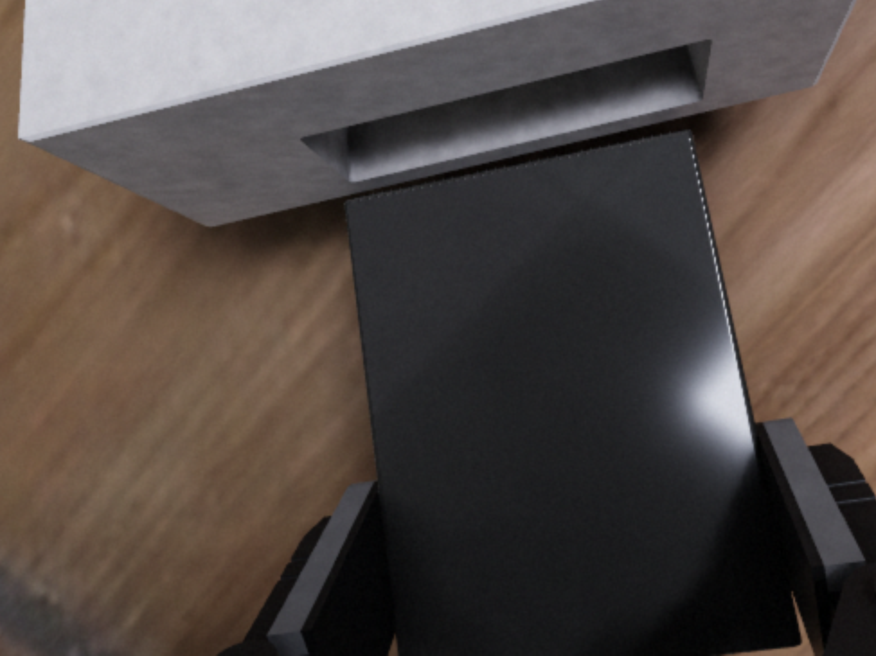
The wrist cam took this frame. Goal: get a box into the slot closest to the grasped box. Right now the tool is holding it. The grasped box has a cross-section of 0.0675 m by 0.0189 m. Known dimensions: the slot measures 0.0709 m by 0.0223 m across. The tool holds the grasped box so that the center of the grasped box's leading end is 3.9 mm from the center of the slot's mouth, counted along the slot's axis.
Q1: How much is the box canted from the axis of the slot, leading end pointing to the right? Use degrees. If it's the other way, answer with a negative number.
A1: +1

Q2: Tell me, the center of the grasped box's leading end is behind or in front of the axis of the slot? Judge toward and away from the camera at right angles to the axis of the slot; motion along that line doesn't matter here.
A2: Behind

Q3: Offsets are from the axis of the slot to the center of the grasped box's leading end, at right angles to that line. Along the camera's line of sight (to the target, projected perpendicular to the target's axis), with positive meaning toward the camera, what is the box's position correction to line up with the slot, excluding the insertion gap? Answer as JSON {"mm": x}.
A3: {"mm": 15.9}

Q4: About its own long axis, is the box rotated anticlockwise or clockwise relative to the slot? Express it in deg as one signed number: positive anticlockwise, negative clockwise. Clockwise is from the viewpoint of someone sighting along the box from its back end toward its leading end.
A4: +2

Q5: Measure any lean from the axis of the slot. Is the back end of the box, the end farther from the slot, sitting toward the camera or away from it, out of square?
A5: Away from it
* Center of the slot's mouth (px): x=512, y=118
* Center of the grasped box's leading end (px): x=520, y=171
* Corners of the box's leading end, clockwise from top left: x=342, y=195, x=690, y=123, x=686, y=149, x=379, y=211
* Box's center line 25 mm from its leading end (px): x=540, y=294
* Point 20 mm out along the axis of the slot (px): x=532, y=221
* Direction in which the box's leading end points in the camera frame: [-0.17, -0.97, 0.18]
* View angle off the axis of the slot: 63 degrees
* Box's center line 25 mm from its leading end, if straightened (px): x=542, y=291
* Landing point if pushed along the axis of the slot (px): x=516, y=153
